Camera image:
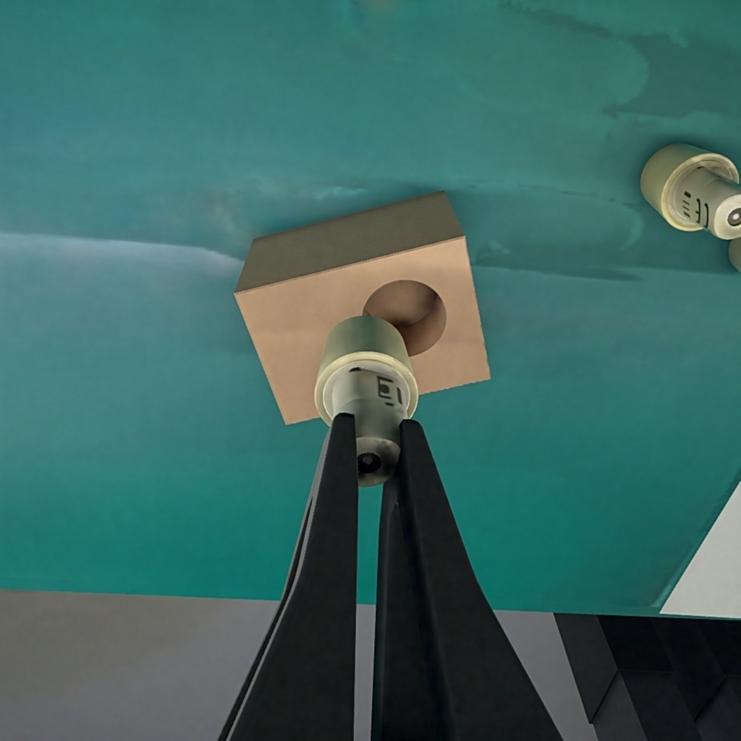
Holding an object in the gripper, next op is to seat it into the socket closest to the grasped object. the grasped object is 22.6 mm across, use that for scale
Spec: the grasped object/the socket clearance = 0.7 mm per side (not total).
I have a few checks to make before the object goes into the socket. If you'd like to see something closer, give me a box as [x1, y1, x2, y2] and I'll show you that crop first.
[200, 180, 510, 490]
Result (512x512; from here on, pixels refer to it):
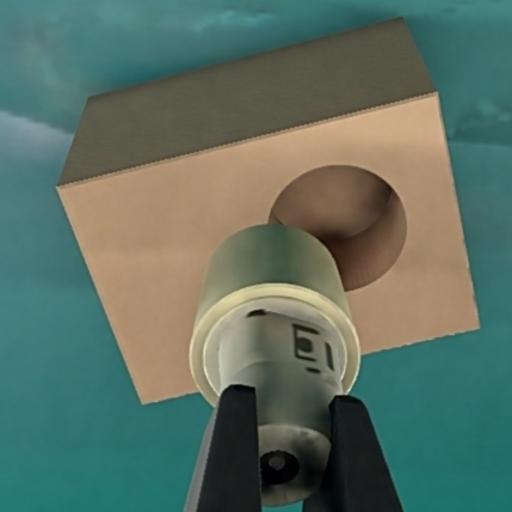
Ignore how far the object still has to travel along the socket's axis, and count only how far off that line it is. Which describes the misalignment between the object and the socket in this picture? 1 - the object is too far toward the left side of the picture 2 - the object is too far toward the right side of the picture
1
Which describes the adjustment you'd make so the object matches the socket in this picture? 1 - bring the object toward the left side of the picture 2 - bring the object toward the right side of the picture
2
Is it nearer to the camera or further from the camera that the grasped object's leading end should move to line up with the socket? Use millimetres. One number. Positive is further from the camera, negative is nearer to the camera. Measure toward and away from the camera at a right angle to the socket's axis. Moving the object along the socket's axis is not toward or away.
+6
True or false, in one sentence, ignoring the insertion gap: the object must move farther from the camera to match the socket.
True, it must move farther from the camera.
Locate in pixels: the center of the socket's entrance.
[337, 230]
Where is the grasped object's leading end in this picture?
[271, 284]
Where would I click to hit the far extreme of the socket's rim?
[342, 292]
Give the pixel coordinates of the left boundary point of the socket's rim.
[266, 238]
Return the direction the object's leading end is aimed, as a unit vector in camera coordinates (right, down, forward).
[-0.03, -0.53, 0.85]
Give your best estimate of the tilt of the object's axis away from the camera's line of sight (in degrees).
30 degrees
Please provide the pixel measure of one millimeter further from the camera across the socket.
5.3
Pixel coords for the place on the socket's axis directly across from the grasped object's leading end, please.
[350, 309]
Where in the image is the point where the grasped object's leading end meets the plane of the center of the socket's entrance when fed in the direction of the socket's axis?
[267, 208]
